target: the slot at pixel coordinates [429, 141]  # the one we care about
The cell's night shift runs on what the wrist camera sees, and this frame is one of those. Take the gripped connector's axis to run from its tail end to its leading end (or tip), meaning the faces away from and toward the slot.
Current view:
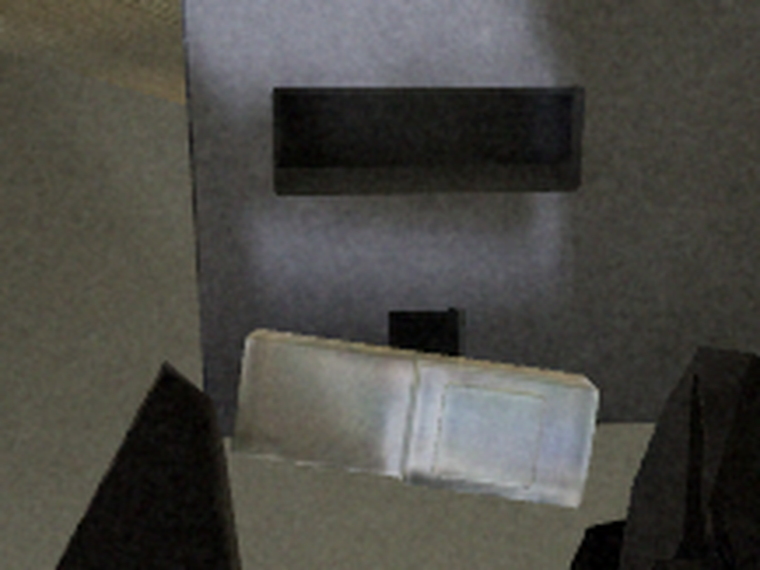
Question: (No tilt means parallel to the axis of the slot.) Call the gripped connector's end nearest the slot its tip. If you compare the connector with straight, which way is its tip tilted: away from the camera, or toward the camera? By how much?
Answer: Away from the camera, 25 degrees
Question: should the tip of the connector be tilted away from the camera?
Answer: no
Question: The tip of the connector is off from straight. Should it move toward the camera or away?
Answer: toward
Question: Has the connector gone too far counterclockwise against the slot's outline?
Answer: No
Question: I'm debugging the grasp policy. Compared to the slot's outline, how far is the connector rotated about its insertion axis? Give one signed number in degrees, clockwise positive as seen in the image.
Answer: 9°
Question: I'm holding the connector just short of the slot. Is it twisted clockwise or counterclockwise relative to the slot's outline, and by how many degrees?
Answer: Clockwise, 9 degrees.
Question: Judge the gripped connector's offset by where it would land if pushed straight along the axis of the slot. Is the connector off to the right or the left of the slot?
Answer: It's off to the left.
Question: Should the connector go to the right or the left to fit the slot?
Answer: It should go to the right.
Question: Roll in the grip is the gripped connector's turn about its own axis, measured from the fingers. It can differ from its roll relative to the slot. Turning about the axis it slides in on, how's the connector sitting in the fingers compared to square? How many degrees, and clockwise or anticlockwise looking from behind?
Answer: 8 degrees clockwise
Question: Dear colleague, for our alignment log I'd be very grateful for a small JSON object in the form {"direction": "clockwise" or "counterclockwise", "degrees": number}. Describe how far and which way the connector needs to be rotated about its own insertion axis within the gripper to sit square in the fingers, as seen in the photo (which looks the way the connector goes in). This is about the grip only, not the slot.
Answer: {"direction": "counterclockwise", "degrees": 8}
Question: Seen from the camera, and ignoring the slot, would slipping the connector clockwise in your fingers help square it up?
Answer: No
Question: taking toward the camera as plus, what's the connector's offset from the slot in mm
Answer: -10.8 mm
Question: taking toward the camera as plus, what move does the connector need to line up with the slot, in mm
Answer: +10.8 mm
